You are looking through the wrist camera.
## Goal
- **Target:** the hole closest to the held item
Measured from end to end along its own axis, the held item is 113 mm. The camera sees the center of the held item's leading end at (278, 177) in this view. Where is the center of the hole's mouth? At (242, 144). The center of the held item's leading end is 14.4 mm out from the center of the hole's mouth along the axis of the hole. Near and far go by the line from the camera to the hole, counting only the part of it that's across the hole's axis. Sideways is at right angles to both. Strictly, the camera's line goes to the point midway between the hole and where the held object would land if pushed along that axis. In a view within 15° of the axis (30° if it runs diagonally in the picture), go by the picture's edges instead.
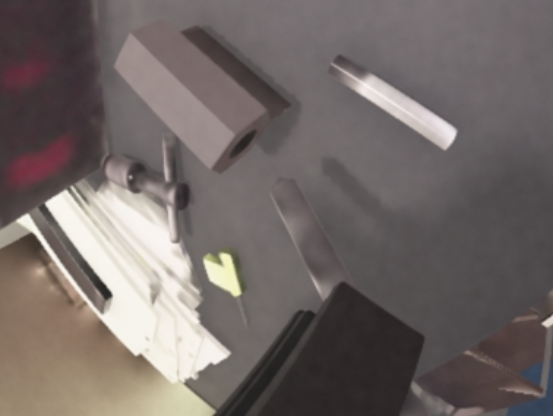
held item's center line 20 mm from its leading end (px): (311, 240)
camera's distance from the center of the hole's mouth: 10.6 cm
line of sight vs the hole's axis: 77 degrees
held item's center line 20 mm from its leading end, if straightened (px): (332, 227)
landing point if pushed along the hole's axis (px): (240, 142)

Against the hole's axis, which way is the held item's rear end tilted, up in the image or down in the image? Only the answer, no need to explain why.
down

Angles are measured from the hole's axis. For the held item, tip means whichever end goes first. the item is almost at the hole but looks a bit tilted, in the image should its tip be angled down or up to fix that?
its tip should be angled down.

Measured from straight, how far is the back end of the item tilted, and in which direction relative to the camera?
22°, toward the camera

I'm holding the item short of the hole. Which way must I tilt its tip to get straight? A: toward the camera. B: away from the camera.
A
